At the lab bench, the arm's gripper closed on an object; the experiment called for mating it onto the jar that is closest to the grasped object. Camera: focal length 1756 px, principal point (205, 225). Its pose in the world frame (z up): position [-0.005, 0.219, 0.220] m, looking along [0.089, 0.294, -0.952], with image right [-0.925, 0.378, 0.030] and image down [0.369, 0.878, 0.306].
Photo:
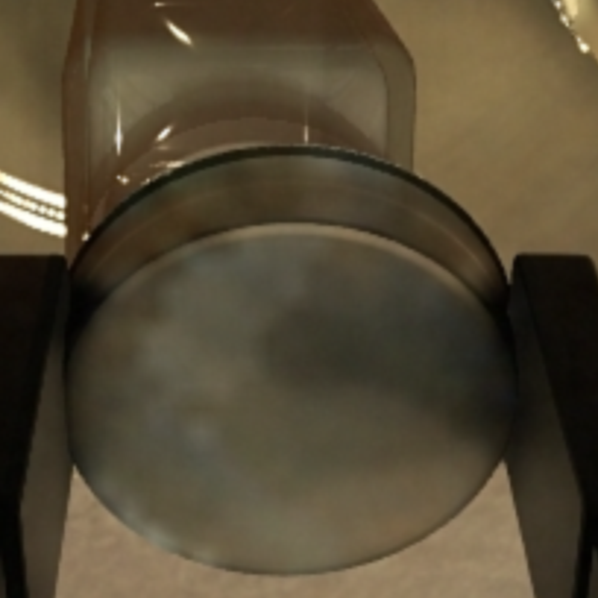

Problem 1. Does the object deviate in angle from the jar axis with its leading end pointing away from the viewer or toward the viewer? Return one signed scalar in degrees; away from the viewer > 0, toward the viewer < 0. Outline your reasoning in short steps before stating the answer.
Leading end at (284, 337)
10 mm back along its center line: (287, 403)
If it were straight, that would be at (292, 377)
The difference has a component of 26.2 px away from the viewer
At about 10.16 px/mm, that's 26.2 / 10.16 = 2.6 mm
Its back end leans asin(2.6 / 10) = 15° that way, so its leading end points toward the viewer
So: -15
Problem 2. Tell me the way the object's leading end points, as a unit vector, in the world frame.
[-0.13, -0.24, -0.96]
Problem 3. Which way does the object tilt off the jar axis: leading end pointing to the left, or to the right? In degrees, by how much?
5 deg right
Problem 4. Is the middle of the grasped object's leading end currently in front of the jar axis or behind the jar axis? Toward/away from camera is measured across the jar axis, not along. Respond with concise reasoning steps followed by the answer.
Leading end at (284, 337), jar at (250, 286)
Gap along the axis ≈ 20.7 mm
Pushed straight on, it lands at (269, 266)
Its miss has a component of 16.7 px toward the viewer
Scale that way ≈ 8.79 px/mm
Offset = 16.7 / 8.79 = 1.9 mm
So: In front
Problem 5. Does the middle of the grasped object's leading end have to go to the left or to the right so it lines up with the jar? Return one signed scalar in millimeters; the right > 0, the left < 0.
-2.5
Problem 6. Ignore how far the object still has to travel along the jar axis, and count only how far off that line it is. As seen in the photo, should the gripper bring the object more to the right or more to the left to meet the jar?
It should bring it more to the left.
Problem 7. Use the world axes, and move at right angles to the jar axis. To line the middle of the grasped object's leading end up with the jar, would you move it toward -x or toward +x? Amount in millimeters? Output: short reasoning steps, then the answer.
Move to the right ≈ -2.5 mm, along [-0.98, 0.21, 0.00]
Move away from the viewer ≈ 1.9 mm, along [0.21, 0.98, 0.00]
x: -2.5 × -0.98 + 1.9 × 0.21 = 2.8 mm
So: 2.8 mm +x
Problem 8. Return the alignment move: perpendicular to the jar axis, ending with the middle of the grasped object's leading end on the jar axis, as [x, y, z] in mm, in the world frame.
[2.8, 1.3, 0.0]
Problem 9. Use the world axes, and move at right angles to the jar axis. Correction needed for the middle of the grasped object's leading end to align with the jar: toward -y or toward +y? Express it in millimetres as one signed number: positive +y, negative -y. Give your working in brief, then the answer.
Move to the right ≈ -2.5 mm, along [-0.98, 0.21, 0.00]
Move away from the viewer ≈ 1.9 mm, along [0.21, 0.98, 0.00]
y: -2.5 × 0.21 + 1.9 × 0.98 = 1.3 mm
So: 1.3
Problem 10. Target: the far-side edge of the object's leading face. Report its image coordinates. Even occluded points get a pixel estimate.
(318, 505)
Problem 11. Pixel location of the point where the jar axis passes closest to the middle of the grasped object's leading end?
(262, 359)
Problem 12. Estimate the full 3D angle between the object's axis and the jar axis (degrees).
16
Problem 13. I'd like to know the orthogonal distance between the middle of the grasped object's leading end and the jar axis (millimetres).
3.1
